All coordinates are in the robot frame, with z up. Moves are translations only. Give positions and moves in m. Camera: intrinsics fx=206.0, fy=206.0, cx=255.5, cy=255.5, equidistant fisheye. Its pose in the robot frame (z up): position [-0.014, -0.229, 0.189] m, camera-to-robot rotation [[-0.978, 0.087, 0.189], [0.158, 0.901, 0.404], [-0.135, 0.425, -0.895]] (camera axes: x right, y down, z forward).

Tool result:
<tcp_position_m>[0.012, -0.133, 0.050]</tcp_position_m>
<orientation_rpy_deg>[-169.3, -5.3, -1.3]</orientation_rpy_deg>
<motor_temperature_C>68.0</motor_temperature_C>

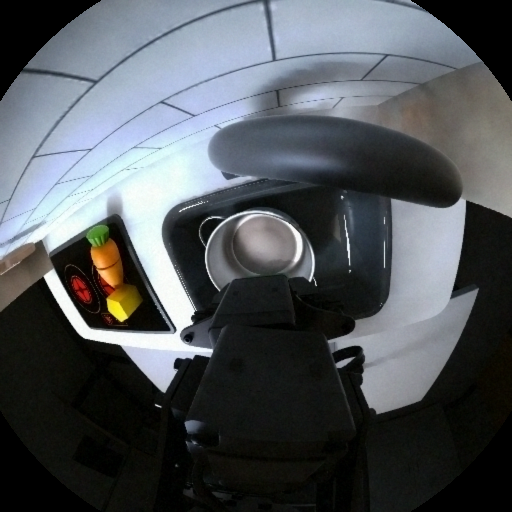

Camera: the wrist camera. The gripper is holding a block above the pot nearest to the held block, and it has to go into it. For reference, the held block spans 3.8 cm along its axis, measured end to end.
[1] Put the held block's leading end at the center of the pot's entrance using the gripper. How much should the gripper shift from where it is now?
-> [0.013, -0.005, -0.036]

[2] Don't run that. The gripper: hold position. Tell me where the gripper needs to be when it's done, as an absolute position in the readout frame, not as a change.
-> [0.012, -0.133, 0.050]
